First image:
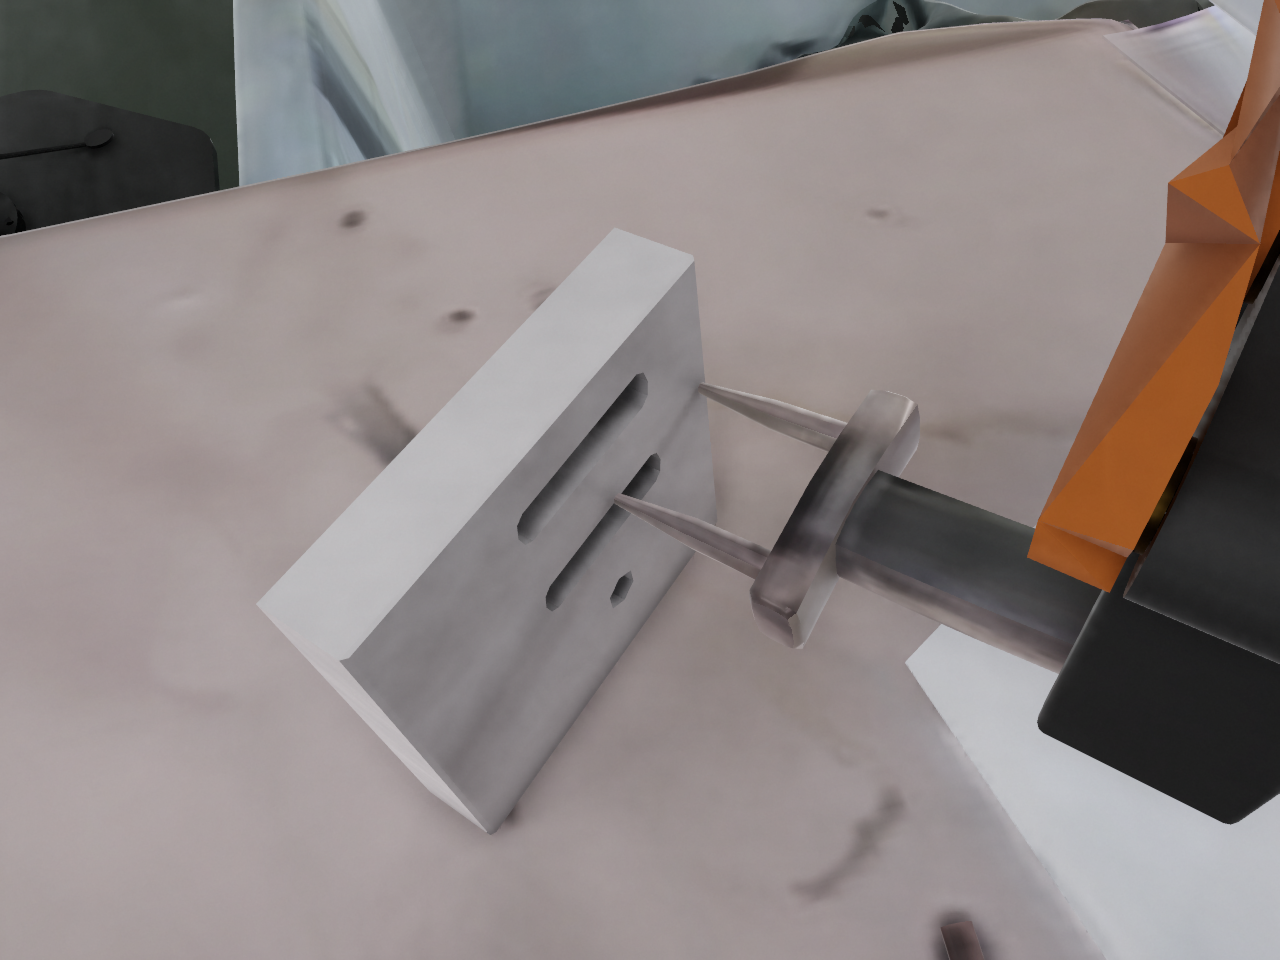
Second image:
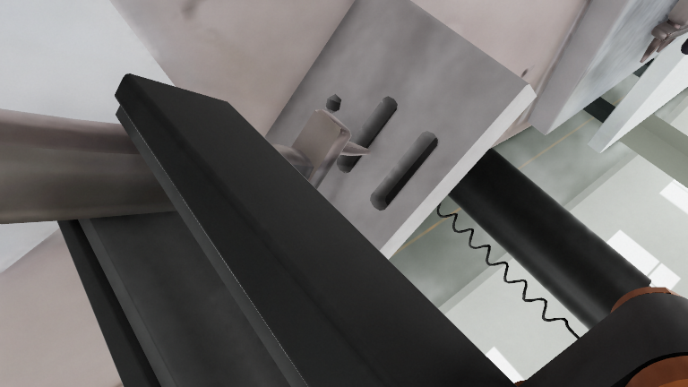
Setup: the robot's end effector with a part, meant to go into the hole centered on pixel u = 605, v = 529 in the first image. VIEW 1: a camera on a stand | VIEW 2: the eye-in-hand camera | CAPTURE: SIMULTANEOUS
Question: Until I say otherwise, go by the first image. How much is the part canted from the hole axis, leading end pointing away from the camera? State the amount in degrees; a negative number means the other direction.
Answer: 5
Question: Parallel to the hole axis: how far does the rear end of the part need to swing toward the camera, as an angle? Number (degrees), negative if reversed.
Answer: -5
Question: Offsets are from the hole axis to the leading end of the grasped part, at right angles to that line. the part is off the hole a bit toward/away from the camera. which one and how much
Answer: away, 2.9 mm
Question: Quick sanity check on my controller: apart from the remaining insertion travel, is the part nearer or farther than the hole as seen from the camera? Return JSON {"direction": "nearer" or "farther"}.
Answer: {"direction": "farther"}
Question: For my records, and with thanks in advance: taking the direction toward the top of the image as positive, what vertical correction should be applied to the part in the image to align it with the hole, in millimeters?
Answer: -15.8 mm
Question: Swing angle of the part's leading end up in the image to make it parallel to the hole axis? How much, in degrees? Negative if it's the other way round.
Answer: 3
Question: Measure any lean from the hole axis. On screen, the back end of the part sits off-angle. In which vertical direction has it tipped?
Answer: Up
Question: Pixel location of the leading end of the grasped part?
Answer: (659, 440)
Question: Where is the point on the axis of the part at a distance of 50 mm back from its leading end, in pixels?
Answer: (976, 564)
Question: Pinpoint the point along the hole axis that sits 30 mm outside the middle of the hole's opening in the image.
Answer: (780, 619)
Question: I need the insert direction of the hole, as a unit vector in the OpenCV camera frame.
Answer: [-0.82, -0.40, 0.40]
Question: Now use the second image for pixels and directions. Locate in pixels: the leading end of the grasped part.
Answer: (347, 179)
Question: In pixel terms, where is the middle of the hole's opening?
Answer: (366, 136)
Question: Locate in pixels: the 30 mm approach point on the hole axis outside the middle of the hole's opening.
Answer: (311, 118)
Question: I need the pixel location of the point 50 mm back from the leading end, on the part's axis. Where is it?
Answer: (246, 177)
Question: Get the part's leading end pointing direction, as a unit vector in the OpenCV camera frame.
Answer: [0.49, -0.02, 0.87]
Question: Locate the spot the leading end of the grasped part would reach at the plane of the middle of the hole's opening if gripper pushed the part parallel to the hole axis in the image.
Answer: (348, 179)
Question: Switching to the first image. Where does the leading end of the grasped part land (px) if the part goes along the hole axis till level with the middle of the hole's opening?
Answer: (657, 439)
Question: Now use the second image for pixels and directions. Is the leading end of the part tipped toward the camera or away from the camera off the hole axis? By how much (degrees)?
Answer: away, 5 deg
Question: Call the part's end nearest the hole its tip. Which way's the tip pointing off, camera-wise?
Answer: Away from the camera.
